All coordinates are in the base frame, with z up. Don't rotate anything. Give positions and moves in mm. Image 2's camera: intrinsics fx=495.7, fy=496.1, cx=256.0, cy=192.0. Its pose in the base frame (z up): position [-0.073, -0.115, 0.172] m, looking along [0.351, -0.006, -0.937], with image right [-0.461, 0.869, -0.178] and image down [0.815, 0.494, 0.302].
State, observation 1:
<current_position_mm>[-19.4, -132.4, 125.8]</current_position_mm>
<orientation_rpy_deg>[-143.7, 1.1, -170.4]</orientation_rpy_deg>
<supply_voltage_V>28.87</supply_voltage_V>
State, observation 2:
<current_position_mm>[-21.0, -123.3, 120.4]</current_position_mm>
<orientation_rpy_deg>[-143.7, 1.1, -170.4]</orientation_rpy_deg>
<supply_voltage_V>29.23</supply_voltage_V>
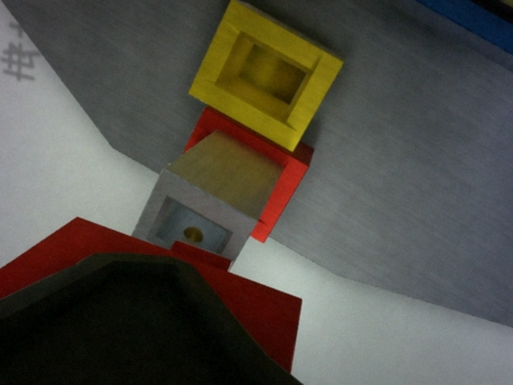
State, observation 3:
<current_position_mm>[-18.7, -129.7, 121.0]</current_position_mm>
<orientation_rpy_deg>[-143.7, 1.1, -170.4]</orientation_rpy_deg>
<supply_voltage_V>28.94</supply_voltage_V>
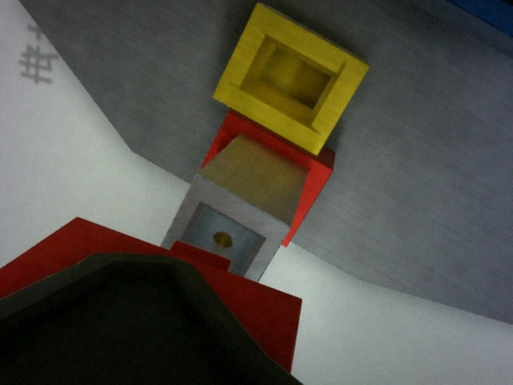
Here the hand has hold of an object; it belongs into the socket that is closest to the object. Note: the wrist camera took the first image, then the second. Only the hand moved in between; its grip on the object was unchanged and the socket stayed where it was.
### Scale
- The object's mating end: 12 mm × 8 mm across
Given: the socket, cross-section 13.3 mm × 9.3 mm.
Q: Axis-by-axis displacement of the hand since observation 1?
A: [0.7, 2.7, -4.8]
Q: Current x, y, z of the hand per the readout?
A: [-18.7, -129.7, 121.0]
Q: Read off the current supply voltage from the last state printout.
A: 28.94 V
